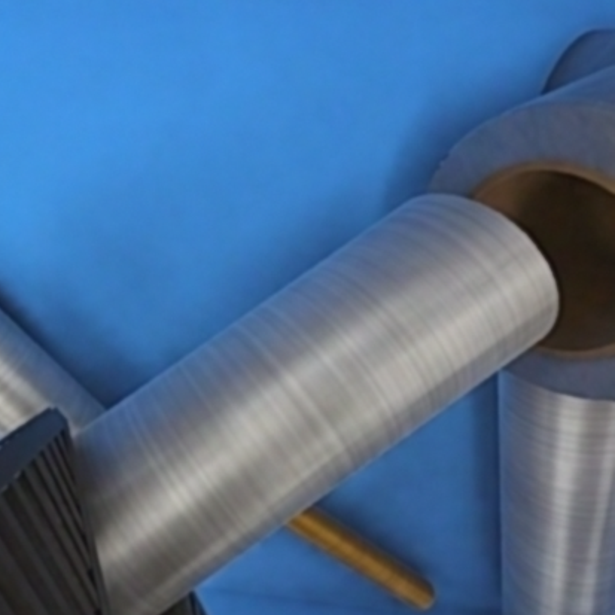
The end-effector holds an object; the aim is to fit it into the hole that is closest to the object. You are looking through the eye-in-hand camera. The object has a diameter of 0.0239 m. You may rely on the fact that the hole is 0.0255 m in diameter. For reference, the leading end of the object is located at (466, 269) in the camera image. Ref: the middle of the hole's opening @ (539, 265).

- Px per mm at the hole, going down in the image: 7.7
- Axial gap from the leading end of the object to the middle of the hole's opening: 9.2 mm
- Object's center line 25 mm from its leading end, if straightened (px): (304, 345)
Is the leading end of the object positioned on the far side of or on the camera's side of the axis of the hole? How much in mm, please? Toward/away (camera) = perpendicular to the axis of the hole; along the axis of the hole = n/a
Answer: 0.2 mm to the far side
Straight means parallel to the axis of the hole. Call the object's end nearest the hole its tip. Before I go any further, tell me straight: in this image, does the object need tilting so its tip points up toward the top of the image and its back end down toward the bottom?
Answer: No
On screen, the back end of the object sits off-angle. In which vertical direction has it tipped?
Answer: Down
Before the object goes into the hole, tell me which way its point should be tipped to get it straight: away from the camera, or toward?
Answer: Away
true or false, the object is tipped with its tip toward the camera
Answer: true
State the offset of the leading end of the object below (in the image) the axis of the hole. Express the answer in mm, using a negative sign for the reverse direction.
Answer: -3.6
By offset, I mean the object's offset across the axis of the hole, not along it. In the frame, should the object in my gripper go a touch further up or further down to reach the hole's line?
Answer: down
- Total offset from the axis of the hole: 3.6 mm
